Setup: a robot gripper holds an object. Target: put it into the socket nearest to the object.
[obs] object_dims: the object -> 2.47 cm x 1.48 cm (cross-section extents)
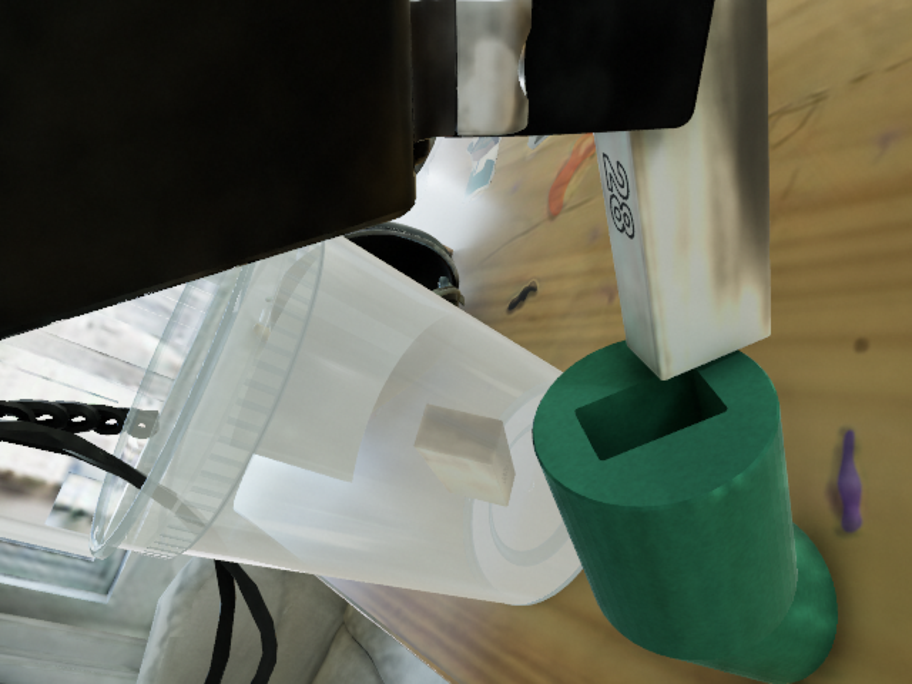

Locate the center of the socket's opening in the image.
[647, 410]
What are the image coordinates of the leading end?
[696, 341]
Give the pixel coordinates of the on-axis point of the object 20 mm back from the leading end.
[689, 258]
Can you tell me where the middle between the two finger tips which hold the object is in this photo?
[664, 36]
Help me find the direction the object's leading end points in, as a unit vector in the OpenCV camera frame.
[0.26, 0.79, 0.55]
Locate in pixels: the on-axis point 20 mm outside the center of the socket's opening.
[626, 331]
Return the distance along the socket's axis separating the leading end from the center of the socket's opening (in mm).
1.3
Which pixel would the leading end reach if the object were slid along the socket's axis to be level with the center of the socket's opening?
[697, 346]
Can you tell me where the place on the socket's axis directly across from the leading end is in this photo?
[646, 405]
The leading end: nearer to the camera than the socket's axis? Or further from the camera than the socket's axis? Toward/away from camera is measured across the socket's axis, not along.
Further
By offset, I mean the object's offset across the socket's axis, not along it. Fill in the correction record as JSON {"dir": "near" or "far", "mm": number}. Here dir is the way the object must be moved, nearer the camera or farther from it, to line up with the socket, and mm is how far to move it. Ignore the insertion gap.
{"dir": "near", "mm": 15.6}
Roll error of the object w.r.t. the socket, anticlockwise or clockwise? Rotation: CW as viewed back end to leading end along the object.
Anticlockwise
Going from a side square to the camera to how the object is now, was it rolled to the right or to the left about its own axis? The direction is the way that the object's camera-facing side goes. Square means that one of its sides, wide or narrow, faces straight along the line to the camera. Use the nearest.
Right
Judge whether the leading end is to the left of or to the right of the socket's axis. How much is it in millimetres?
12.1 mm right
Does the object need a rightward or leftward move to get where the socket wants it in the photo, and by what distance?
Leftward, 12.1 mm
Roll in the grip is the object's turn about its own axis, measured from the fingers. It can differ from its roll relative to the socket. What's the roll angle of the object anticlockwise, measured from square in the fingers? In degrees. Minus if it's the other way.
+7
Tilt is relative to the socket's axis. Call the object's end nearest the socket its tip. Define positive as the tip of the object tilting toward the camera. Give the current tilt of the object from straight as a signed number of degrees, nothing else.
2
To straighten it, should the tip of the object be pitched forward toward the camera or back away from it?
The tip should be pitched back away from the camera.
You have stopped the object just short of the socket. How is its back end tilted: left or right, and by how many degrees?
Right, 5°
